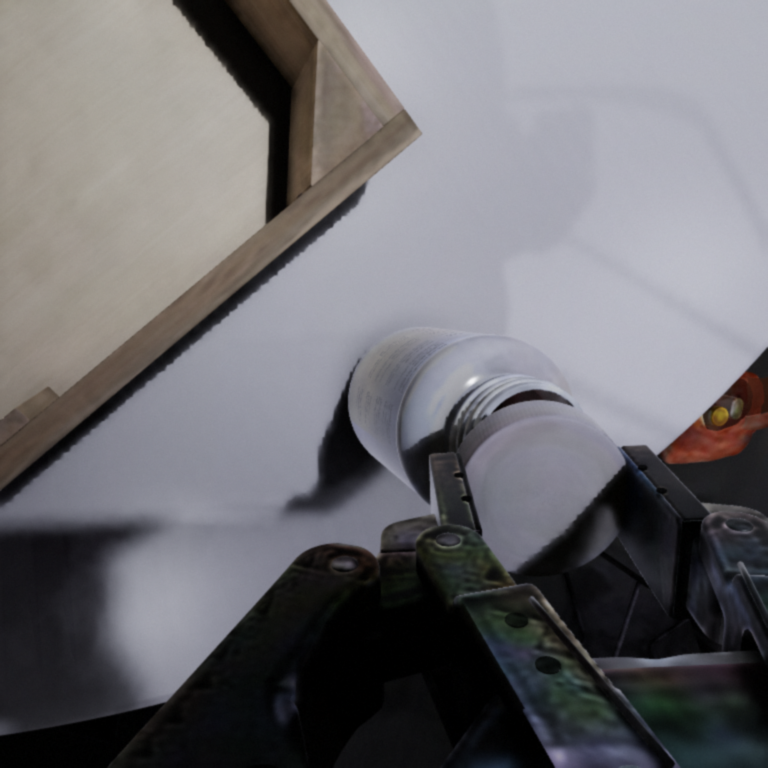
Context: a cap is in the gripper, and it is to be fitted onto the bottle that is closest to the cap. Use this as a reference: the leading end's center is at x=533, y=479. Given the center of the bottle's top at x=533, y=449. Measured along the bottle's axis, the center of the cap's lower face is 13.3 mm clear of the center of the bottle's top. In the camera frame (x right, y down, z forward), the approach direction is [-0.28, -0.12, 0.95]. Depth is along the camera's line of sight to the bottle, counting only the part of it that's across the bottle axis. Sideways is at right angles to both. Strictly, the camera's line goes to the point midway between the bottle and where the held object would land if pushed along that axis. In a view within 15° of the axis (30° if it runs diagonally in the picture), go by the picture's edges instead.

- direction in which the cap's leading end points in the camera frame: [-0.02, -0.29, 0.96]
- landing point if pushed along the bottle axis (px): x=508, y=466
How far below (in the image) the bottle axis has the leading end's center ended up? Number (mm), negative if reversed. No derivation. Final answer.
+6.8
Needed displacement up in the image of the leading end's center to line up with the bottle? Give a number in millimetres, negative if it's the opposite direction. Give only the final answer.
+6.8
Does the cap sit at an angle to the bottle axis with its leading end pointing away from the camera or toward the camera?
away
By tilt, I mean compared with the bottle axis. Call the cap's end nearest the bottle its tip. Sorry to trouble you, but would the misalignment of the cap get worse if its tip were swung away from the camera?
Yes
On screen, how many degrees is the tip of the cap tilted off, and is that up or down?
15°, up
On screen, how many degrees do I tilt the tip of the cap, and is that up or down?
15°, down
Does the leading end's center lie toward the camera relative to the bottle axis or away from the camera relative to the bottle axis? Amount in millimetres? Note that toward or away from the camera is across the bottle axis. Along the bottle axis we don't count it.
toward, 4.2 mm
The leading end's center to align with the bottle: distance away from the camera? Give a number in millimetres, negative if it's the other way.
+4.2
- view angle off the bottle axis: 30 deg
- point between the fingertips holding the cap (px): x=534, y=487
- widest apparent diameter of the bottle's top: 135 px
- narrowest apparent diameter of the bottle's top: 118 px
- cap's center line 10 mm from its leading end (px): x=543, y=498
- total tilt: 18 deg
